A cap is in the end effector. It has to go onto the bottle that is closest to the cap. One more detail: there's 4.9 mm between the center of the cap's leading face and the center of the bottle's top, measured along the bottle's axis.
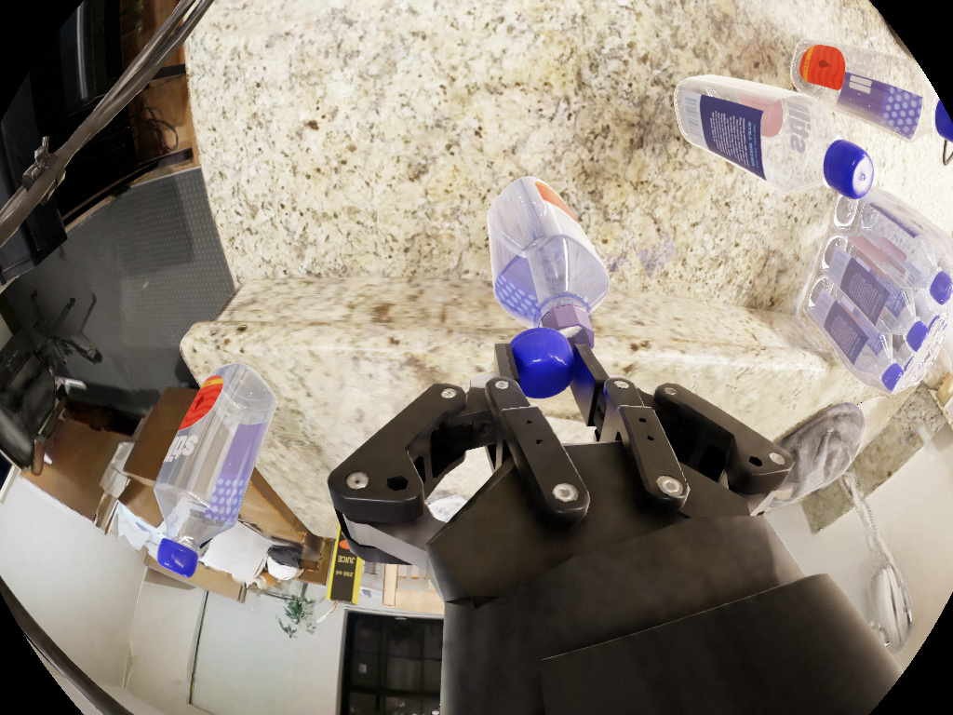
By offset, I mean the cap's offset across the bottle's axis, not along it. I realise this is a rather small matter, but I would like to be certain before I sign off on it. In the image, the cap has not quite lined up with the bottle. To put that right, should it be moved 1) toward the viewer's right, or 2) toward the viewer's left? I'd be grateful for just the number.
1

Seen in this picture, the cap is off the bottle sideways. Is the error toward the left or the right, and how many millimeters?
Toward the left, 16.7 mm

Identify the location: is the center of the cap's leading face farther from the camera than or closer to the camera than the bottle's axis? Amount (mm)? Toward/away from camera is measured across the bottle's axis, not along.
Closer, 5.8 mm

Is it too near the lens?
Yes

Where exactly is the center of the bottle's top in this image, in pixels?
(570, 343)

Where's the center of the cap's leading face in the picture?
(537, 350)

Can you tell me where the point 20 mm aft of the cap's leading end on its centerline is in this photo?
(543, 380)

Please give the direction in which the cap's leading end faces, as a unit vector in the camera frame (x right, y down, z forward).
[-0.01, -0.69, 0.72]

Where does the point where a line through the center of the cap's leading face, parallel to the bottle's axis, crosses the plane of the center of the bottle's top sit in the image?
(536, 343)
